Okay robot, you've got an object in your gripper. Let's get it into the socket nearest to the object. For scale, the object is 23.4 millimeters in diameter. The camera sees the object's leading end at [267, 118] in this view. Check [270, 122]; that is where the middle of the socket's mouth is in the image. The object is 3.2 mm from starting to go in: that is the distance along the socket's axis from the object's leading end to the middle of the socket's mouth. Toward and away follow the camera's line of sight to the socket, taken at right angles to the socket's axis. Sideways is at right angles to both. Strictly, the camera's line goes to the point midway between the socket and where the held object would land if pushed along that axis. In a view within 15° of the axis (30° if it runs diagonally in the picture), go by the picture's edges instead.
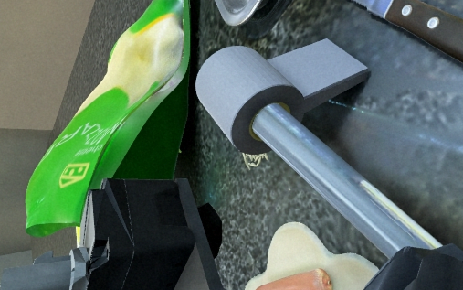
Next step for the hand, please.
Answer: Tilt the object's rear end 5° left and 10° to the near side, pivoting on its leading end. Move the object 0.0087 m to the far side. Then guide it straight in.
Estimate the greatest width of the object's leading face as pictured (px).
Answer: 37
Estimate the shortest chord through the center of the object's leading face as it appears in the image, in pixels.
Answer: 20
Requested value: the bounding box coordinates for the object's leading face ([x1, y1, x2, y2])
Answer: [251, 102, 281, 133]
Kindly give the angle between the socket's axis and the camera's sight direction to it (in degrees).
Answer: 50
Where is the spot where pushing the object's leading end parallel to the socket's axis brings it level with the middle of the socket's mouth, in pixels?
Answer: [264, 115]
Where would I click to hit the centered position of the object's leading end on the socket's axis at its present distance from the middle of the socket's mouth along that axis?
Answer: [273, 125]
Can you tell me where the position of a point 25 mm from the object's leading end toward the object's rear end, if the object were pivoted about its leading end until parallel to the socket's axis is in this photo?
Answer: [289, 142]
